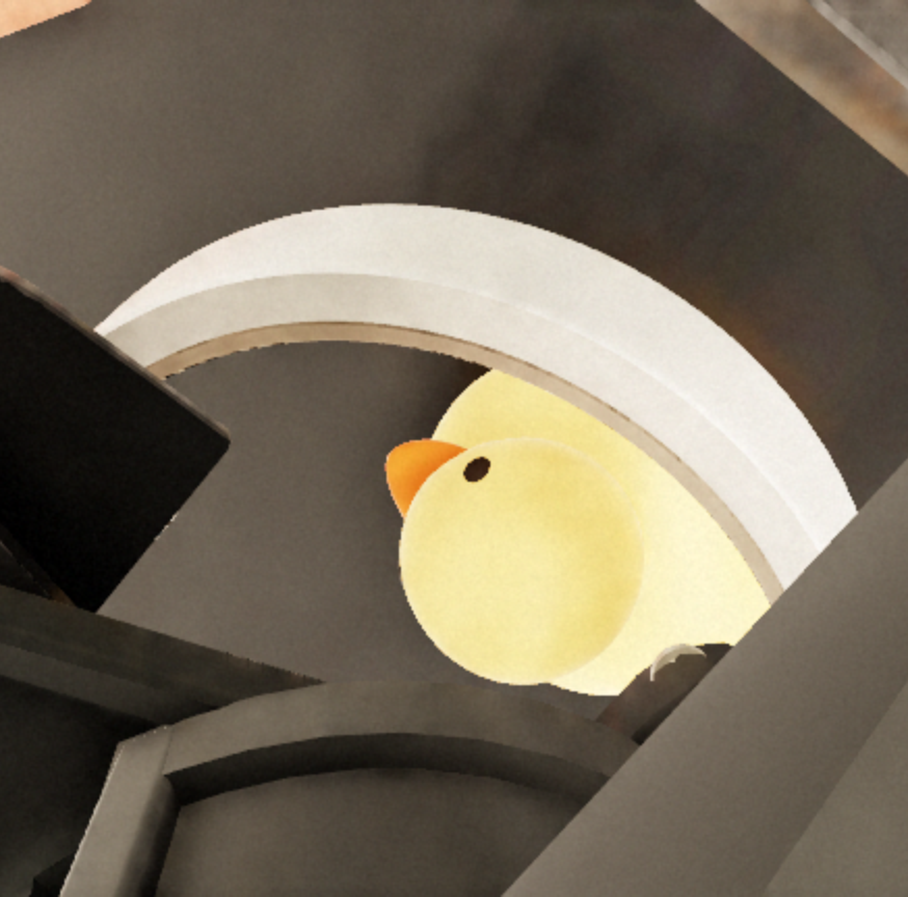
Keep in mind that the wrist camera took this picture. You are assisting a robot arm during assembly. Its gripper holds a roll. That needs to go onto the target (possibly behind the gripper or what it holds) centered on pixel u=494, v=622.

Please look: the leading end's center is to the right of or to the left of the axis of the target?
left
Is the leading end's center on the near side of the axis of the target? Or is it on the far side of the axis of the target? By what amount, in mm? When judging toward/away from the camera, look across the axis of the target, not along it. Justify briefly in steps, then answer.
Leading end at (429, 621), target at (494, 622)
Gap along the axis ≈ 13.5 mm
Pushed straight on, it lands at (460, 556)
Its miss has a component of 46.0 px to the near side
Scale that way ≈ 7.66 px/mm
Offset = 46.0 / 7.66 = 6.0 mm
Answer: near side, 6.0 mm
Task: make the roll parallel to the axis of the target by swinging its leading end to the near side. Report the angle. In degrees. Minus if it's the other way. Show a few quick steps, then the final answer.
If it were straight, the roll would be seen about 35° from end-on
It's seen about 34° from end-on
Its back end leans 35 - 34 = 1° to the near side, so its leading end points to the far side
Answer: 1
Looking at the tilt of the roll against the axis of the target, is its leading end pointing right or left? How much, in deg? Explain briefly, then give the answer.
Leading end at (429, 621)
10 mm back along its center line: (405, 673)
If it were straight, that would be at (404, 674)
The difference has a component of 0.7 px right
At about 10.29 px/mm, that's 0.7 / 10.29 = 0.1 mm
Its back end leans asin(0.1 / 10) = 1° that way, so its leading end points left
Answer: left, 1°
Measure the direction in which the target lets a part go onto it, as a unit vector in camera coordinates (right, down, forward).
[0.27, -0.43, 0.86]
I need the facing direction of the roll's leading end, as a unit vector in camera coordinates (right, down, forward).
[0.26, -0.43, 0.87]
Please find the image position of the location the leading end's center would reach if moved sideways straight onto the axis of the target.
(465, 690)
